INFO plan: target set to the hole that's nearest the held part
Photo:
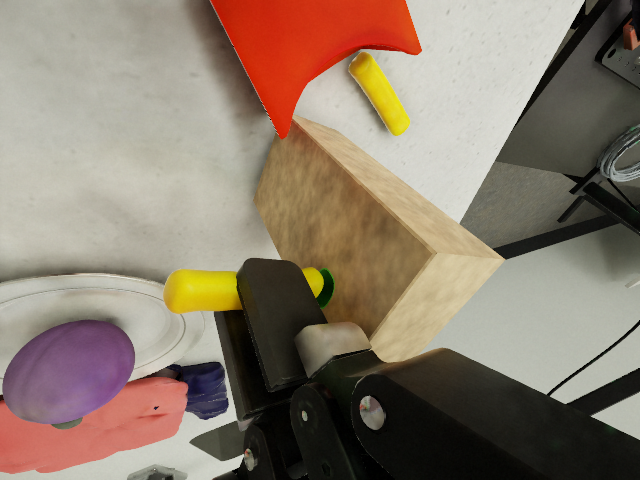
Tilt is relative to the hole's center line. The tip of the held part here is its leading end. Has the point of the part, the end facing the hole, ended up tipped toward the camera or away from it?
Away from it

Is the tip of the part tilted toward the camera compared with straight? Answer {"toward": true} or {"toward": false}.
{"toward": false}

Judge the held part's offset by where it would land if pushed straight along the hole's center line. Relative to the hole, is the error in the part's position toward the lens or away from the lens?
Away from the lens

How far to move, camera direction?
3.5 mm toward the camera.

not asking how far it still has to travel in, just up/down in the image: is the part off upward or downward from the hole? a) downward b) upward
b

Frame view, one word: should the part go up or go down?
down

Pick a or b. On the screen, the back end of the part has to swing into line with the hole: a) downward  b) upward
b

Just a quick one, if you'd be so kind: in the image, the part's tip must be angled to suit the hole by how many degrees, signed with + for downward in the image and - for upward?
+3°

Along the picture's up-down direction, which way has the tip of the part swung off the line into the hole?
Upward
